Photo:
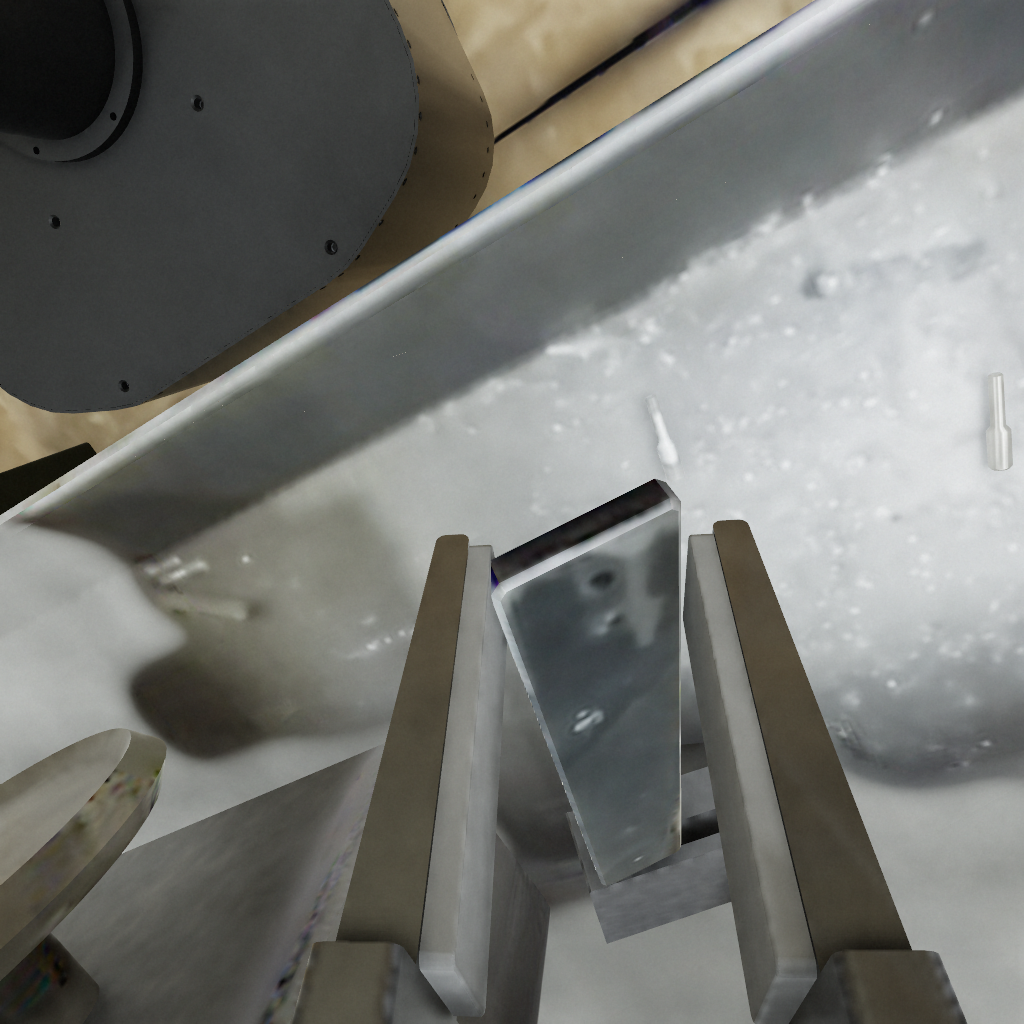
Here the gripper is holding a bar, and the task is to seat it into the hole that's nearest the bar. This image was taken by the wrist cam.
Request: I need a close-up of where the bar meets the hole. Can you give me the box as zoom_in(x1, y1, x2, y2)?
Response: zoom_in(450, 600, 810, 960)
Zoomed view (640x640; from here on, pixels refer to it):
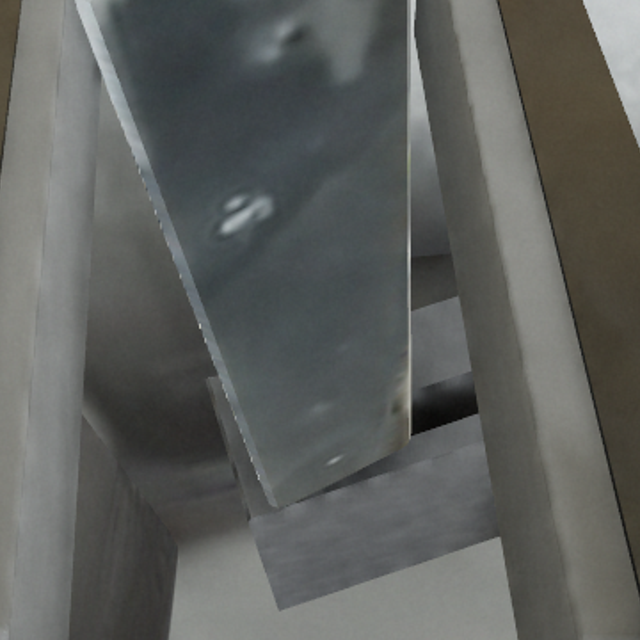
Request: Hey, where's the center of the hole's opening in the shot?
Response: (433, 406)
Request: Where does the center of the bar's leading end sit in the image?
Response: (338, 462)
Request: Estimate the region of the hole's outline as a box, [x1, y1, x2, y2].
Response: [349, 364, 514, 448]
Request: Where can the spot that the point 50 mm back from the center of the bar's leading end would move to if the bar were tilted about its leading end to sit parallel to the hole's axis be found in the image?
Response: (311, 309)
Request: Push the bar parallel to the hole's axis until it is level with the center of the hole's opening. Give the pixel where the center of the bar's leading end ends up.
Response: (339, 467)
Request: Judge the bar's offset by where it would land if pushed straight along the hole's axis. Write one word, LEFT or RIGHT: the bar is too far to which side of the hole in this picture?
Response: LEFT
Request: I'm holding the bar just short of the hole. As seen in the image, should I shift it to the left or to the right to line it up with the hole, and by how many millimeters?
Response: To the right, 14.6 mm
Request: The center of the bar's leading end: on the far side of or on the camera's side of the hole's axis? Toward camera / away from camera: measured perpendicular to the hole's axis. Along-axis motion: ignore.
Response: camera's side
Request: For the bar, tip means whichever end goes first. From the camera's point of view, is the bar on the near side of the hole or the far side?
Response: The near side.
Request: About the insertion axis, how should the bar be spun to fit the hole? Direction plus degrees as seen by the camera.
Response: CW 7°
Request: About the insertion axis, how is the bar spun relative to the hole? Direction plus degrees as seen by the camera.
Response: CCW 7°
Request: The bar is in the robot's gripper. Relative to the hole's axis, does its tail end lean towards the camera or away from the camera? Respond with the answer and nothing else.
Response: towards
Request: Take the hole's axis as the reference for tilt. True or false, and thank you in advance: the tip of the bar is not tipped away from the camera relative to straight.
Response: False
